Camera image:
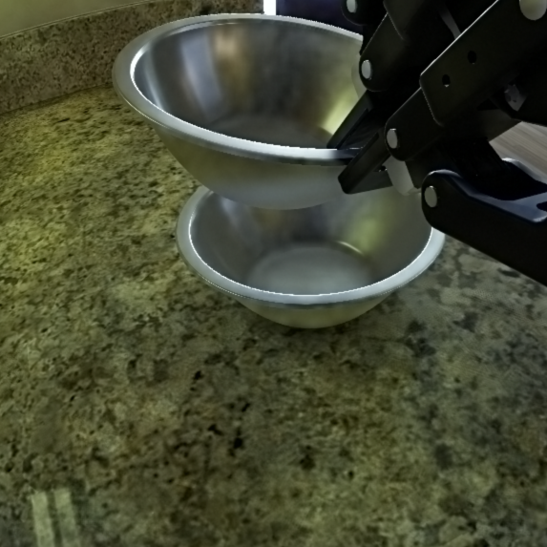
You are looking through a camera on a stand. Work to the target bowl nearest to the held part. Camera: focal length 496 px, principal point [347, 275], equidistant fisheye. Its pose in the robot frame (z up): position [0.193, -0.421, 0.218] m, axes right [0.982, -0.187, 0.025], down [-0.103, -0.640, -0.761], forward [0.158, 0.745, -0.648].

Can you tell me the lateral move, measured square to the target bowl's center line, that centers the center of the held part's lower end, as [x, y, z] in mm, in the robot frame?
[19.1, 5.8, 0.0]

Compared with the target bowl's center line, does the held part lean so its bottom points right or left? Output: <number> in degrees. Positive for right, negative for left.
-11

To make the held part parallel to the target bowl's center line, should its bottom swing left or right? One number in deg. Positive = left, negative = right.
-11

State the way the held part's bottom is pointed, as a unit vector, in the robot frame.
[-0.17, 0.13, -0.98]

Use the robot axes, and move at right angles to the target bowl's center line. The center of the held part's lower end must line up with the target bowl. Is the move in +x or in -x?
+x

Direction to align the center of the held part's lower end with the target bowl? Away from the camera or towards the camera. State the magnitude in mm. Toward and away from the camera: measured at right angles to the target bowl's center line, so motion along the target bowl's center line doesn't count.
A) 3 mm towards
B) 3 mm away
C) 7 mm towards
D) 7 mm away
D

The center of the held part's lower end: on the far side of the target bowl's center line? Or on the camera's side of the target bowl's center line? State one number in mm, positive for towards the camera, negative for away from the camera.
+7

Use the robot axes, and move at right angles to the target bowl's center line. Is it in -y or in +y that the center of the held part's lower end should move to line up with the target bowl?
+y

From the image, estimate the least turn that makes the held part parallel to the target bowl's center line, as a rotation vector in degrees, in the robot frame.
[-8, -10, 0]

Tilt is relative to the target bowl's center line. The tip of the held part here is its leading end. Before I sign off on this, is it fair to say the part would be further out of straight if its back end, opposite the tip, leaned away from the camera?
No

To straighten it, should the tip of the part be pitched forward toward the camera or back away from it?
The tip should be pitched forward toward the camera.
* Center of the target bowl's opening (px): [310, 211]
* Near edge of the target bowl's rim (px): [319, 294]
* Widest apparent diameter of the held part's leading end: 160 px
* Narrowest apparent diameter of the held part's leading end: 90 px
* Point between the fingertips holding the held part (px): [361, 164]
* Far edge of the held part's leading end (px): [272, 121]
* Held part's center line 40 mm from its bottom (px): [282, 83]
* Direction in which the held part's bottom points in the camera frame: [-0.22, 0.68, 0.70]
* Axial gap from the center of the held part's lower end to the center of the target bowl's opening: 34 mm
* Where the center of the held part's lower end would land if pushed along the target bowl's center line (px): [274, 220]
